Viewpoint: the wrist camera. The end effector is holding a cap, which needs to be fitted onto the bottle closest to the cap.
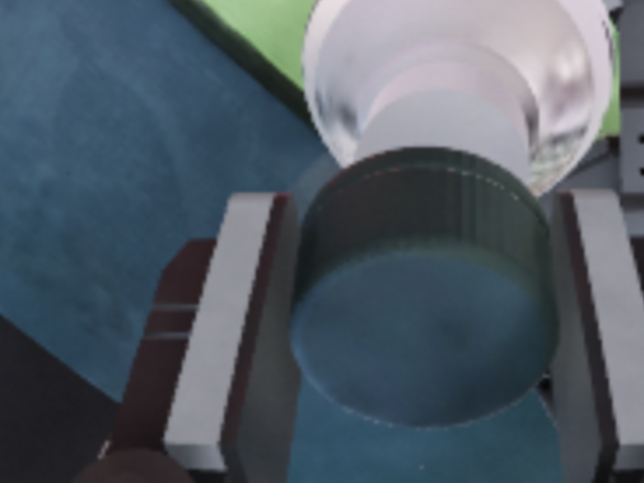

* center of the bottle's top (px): (441, 174)
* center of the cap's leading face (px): (425, 248)
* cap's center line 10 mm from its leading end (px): (424, 303)
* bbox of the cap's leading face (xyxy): [300, 143, 550, 336]
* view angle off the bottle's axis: 24°
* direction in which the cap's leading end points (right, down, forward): [0.01, -0.64, 0.77]
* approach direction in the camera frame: [0.07, -0.48, 0.87]
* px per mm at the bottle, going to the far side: 6.0
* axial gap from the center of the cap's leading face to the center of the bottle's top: 24.5 mm
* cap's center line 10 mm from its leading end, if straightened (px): (419, 290)
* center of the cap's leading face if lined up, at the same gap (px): (429, 253)
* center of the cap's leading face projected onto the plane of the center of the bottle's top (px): (437, 170)
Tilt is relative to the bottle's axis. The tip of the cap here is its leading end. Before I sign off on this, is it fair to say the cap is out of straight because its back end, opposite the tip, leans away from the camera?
Yes
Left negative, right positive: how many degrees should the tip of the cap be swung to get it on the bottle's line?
5°
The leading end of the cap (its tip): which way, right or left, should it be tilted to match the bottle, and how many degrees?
Right, 5°
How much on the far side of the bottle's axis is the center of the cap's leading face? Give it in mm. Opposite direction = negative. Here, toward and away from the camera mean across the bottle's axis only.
-0.6
